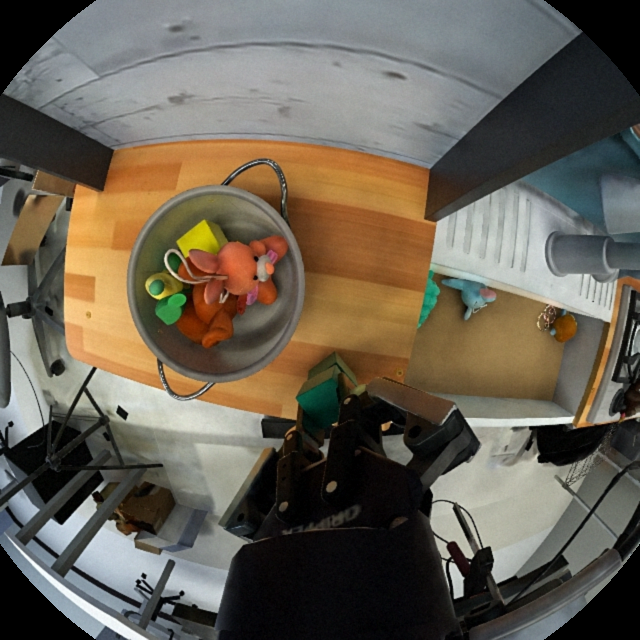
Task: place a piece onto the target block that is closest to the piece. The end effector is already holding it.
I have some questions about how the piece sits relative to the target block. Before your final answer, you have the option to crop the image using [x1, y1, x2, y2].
[280, 330, 390, 440]
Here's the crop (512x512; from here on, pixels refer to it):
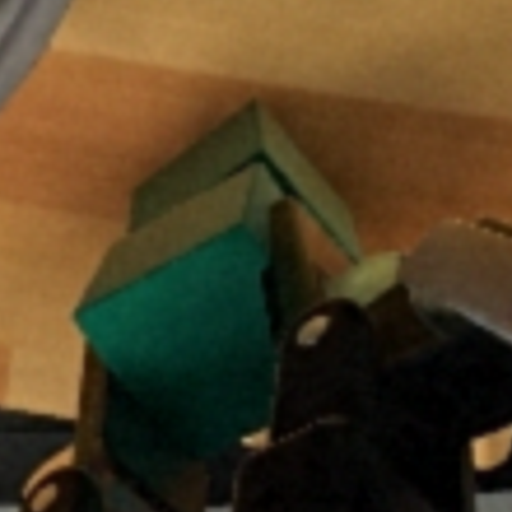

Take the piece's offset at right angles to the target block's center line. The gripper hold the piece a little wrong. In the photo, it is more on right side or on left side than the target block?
Left side

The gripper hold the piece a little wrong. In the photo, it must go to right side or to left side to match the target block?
Right side

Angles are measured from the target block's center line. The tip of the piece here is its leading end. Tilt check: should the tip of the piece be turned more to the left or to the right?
left

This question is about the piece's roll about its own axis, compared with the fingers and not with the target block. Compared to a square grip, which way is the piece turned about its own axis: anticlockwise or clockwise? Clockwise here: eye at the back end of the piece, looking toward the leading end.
clockwise

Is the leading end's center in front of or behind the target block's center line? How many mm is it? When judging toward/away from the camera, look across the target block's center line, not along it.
in front, 0.3 mm

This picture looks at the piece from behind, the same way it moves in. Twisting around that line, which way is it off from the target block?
Clockwise.

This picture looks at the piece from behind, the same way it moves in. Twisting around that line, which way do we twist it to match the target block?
Counterclockwise.

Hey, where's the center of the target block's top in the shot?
(247, 265)

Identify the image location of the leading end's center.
(232, 275)

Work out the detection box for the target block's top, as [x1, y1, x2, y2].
[122, 148, 370, 373]

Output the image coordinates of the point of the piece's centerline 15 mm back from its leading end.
(221, 312)

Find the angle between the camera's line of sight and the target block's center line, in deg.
24.7°

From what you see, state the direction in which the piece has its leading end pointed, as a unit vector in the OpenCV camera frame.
[0.14, -0.14, 0.98]

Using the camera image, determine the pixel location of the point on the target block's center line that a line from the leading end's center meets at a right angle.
(247, 275)

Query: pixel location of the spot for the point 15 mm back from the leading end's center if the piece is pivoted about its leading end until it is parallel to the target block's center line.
(234, 316)
